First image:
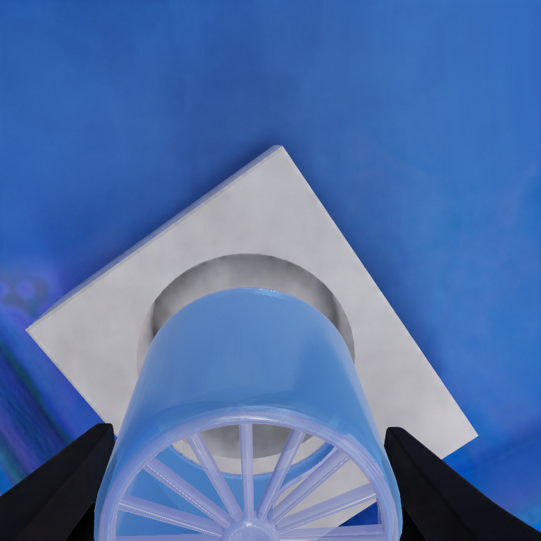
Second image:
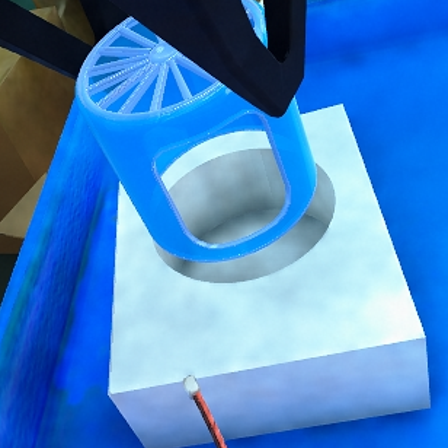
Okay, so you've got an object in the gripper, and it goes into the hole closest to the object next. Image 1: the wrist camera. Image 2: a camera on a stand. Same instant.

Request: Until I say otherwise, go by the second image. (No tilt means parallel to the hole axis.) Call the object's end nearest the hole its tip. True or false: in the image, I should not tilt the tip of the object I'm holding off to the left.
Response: False

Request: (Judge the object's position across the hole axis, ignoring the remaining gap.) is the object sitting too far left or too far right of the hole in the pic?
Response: too far left

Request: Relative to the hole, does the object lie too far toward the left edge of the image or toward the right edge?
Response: It lies too far toward the left edge.

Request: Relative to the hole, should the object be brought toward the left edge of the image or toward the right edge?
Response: It should be brought toward the right edge.

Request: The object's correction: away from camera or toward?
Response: Away from the camera.

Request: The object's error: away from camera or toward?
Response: Toward the camera.

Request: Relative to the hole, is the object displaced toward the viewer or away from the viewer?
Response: Toward the viewer

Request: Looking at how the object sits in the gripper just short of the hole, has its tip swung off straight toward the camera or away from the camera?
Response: Its tip has swung 3° away from the camera.
